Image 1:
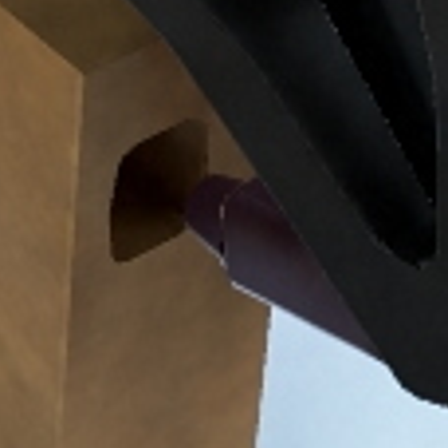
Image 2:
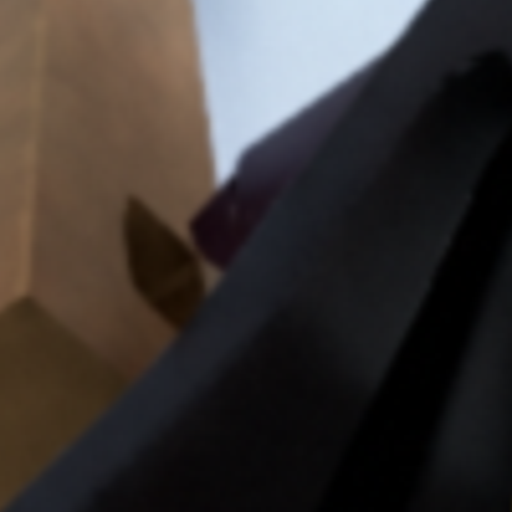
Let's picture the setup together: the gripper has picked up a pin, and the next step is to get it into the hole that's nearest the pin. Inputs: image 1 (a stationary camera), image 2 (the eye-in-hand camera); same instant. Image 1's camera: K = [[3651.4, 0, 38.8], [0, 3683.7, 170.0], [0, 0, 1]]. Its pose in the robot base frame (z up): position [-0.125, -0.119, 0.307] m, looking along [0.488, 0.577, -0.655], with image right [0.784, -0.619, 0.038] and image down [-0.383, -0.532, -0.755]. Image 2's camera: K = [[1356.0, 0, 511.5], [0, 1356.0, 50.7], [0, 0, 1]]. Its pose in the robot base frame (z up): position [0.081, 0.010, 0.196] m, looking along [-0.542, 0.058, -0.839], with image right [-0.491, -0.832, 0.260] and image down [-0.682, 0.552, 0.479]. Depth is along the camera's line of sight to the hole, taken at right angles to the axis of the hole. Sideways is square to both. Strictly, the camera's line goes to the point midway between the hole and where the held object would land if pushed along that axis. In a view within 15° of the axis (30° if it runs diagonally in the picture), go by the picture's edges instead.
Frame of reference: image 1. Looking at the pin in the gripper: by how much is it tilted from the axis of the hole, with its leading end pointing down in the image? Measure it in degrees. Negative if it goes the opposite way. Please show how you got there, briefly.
Leading end at [206, 202]
10 mm back along its center line: [298, 248]
If it were straight, that would be at [287, 270]
The difference has a component of 23.7 px up in the image
At about 12.74 px/mm, that's 23.7 / 12.74 = 1.9 mm
Its tail end leans asin(1.9 / 10) = 11° that way, so its leading end points down in the image
So: 11
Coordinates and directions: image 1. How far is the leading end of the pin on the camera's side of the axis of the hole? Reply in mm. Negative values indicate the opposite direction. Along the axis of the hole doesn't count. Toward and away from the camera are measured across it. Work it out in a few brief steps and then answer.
Image 1: leading end at [206, 202], hole at [158, 190]
Image 2: leading end at [215, 245], hole at [168, 272]
Let g be the gap along the axis, d the offset away from image 1's camera, and s the offset downward in image 1
s ≈ -1.7 mm
In image 1 it looks 3.5 mm out along the axis: 0.83 g + 0.55 d = 3.5
In image 2 it looks 0.3 mm across the axis (down is positive): -0.94 d + 0.33 s = 0.3
Solving: g = 4.8 mm, d = -0.9 mm
So: 0.9
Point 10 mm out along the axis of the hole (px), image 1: [238, 257]
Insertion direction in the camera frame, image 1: [-0.62, -0.53, 0.58]
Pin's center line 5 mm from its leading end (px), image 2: [266, 210]
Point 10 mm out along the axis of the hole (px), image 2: [277, 200]
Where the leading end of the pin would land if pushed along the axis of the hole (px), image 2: [162, 280]
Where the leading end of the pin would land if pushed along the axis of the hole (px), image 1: [167, 170]
